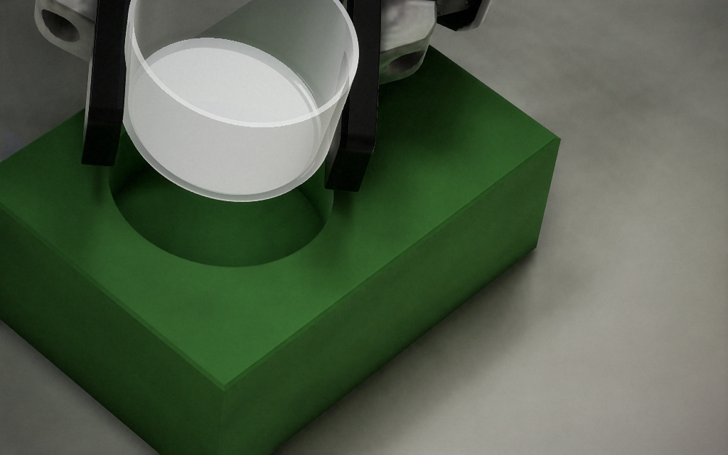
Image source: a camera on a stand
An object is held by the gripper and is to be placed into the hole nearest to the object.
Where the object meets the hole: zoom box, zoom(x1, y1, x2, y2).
zoom(0, 0, 430, 430)
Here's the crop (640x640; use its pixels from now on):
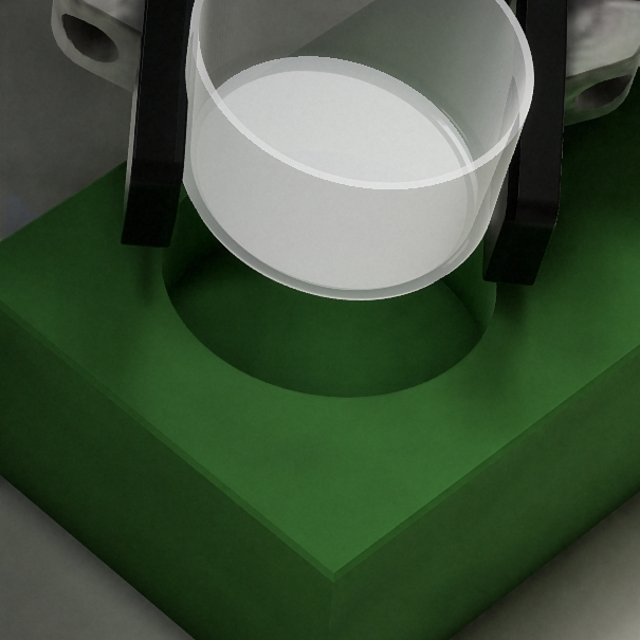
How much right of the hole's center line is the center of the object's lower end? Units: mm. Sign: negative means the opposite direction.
-1
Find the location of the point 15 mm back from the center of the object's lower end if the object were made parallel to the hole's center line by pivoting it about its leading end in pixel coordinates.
[340, 102]
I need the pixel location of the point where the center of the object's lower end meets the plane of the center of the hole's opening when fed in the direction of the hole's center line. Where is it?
[328, 233]
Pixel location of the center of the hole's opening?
[328, 270]
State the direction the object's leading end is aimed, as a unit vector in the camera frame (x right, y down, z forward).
[-0.18, 0.59, 0.79]
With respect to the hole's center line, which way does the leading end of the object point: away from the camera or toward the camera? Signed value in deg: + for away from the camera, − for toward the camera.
5
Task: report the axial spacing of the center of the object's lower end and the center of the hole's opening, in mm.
11
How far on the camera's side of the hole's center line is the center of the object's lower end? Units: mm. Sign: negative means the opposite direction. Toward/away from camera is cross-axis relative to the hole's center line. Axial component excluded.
-7
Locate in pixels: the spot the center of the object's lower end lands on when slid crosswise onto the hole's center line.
[333, 217]
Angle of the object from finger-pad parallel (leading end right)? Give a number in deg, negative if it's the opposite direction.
-1
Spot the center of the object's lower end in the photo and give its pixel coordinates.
[332, 180]
